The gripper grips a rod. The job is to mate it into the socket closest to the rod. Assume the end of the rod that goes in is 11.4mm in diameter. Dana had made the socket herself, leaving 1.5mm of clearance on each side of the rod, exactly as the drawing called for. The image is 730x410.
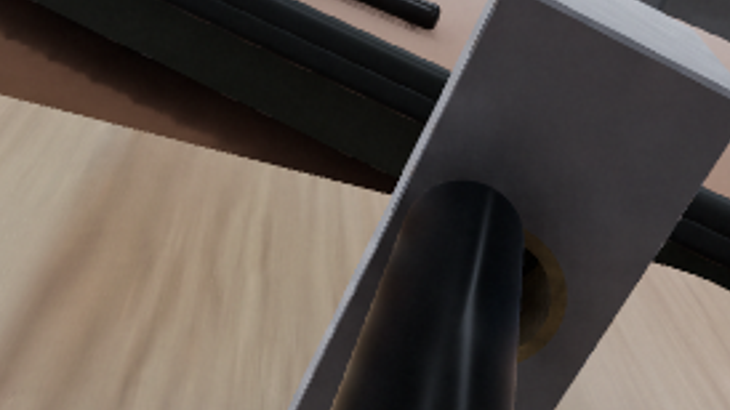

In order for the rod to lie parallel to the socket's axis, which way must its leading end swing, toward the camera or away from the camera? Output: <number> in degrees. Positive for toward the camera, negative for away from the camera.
0

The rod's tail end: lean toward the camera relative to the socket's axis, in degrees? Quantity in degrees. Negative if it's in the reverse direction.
0

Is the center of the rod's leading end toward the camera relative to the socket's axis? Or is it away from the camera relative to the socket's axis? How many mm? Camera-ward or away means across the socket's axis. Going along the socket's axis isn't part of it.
toward, 9 mm

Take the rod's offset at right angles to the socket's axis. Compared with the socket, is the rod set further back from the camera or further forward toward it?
Further forward

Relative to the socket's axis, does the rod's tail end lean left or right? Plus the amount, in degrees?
left, 1°

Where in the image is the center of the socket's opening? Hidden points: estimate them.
(480, 296)

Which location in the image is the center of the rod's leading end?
(464, 231)

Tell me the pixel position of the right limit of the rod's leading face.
(523, 241)

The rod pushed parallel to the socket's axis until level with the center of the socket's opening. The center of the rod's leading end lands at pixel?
(467, 214)
